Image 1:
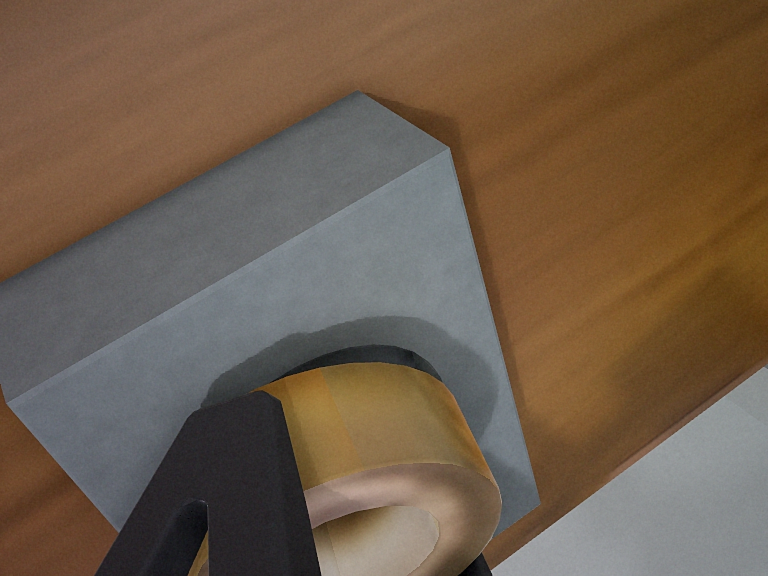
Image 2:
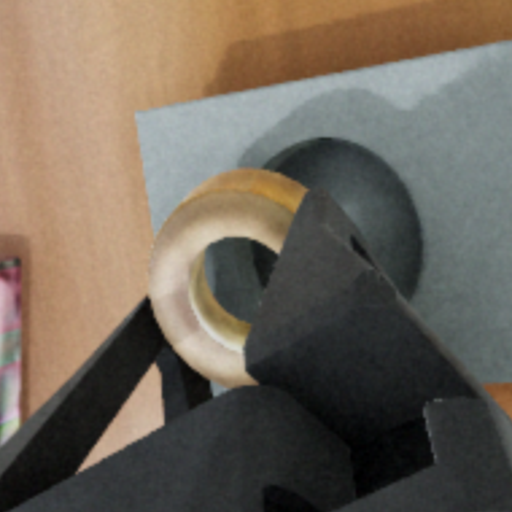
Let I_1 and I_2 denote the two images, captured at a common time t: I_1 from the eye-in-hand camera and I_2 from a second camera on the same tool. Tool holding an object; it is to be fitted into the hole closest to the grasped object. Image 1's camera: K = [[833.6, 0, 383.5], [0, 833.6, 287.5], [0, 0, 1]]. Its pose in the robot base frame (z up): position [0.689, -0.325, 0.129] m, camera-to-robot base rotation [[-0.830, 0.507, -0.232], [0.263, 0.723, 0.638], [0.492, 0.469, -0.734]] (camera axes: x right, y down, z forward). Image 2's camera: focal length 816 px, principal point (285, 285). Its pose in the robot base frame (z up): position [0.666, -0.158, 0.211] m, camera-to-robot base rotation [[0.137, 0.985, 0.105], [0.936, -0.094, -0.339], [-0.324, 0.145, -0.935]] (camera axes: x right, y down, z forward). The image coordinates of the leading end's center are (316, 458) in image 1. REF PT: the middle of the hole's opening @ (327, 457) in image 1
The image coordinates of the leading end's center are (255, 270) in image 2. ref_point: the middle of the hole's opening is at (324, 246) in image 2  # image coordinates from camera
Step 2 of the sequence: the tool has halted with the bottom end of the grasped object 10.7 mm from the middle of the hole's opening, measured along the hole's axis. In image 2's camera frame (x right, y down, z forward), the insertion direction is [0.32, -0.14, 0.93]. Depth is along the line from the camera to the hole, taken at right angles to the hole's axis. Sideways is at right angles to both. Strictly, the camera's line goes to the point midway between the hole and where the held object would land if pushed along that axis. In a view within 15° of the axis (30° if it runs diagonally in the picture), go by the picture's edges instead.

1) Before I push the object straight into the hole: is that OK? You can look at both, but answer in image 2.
Not yet. Tilt the object's rear end 15 degrees up in the image and 3 degrees farther from the camera, pivoting on its leading end. Shift the object 14 mm closer to the camera. Then guide it straight in.
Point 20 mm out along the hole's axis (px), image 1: (383, 535)
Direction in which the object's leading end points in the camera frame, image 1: [-0.30, -0.65, 0.70]
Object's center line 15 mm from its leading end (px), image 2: (240, 296)
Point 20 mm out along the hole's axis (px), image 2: (297, 256)
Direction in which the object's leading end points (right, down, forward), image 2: [0.18, -0.37, 0.91]
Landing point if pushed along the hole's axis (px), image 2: (271, 265)
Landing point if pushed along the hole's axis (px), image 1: (288, 418)
